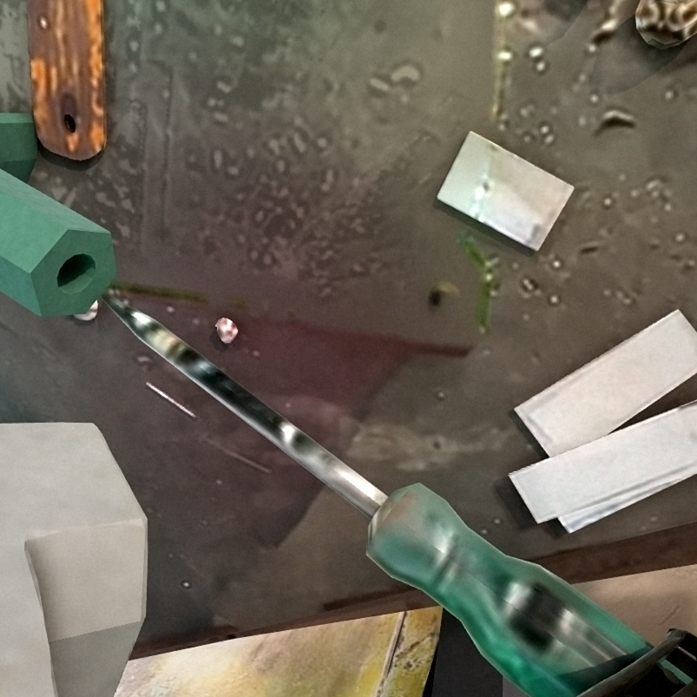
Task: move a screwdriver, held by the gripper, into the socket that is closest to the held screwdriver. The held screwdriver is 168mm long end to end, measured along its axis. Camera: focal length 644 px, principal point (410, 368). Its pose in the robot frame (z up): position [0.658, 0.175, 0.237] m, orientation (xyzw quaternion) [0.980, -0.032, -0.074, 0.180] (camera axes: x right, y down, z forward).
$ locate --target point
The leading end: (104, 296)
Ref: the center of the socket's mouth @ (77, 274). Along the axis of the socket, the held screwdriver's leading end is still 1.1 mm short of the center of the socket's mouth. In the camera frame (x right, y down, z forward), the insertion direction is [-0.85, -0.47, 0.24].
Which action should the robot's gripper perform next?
Swing the screwdriver's tail end 5.2° up in the image, pivoting on its leading end. Shift the screwdriver 9.6 mm toward the camera. Then guide it straight in.
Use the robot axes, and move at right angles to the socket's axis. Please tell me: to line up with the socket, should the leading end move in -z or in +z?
+z
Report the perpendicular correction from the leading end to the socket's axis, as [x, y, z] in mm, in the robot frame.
[0.8, 6.2, 7.3]
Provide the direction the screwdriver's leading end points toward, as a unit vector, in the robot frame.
[-0.81, 0.49, -0.33]
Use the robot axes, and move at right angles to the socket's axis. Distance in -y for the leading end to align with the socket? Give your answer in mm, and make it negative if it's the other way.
-6.2
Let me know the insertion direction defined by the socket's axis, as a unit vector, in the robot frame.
[-0.86, 0.44, -0.28]
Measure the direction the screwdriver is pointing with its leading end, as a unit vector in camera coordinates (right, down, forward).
[-0.80, -0.55, 0.26]
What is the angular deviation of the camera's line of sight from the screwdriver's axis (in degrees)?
51.0
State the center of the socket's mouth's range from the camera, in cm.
15.6 cm
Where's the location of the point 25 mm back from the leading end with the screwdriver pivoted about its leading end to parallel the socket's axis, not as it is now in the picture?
(188, 347)
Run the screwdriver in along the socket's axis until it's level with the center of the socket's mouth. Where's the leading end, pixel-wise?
(100, 294)
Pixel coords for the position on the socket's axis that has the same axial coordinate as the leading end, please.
(80, 276)
